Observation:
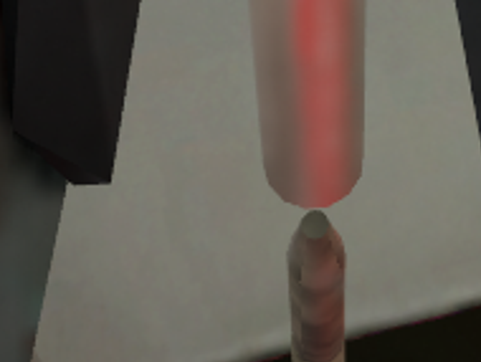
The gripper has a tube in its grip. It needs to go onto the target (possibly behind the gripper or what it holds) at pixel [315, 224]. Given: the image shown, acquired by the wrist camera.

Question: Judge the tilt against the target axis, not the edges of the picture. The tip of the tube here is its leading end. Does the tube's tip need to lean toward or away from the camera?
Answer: It needs to lean away from the camera.

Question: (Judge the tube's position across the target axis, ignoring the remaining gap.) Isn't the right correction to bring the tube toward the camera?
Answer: No

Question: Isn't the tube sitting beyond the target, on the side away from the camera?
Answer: No
